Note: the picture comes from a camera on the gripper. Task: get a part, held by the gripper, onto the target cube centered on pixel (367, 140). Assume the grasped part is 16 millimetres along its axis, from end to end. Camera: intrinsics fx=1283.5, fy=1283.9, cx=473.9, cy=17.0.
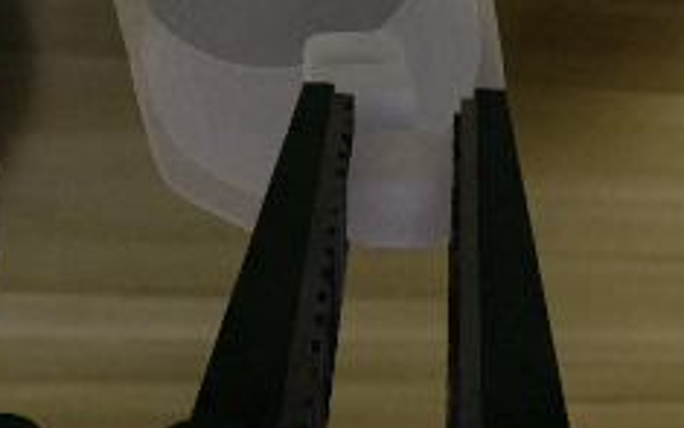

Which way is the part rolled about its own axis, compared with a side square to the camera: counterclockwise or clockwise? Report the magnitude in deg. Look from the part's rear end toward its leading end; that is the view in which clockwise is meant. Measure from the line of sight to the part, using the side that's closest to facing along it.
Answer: Counterclockwise, 2°
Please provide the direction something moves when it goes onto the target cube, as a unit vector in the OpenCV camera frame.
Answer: [-0.23, -0.37, 0.90]
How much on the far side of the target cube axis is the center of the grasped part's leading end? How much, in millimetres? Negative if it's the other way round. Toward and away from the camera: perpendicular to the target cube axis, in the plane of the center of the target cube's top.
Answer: +3.6
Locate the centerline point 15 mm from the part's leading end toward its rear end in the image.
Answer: (398, 213)
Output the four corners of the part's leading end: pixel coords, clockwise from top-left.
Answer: (353, 124), (454, 127), (451, 195), (352, 192)
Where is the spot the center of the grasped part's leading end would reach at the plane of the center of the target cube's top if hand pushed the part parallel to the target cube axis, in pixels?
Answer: (399, 150)
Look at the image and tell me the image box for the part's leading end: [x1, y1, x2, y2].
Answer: [352, 124, 454, 195]
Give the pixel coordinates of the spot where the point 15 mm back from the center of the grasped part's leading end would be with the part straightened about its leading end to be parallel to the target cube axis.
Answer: (421, 209)
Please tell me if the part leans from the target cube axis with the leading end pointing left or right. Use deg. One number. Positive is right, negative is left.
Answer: +12
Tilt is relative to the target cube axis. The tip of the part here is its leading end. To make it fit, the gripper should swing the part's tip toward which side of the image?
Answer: Left
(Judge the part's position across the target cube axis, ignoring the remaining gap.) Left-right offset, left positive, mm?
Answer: -4.1 mm
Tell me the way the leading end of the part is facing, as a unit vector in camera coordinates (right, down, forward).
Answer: [-0.01, -0.41, 0.91]
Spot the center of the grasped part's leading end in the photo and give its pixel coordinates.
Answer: (402, 160)
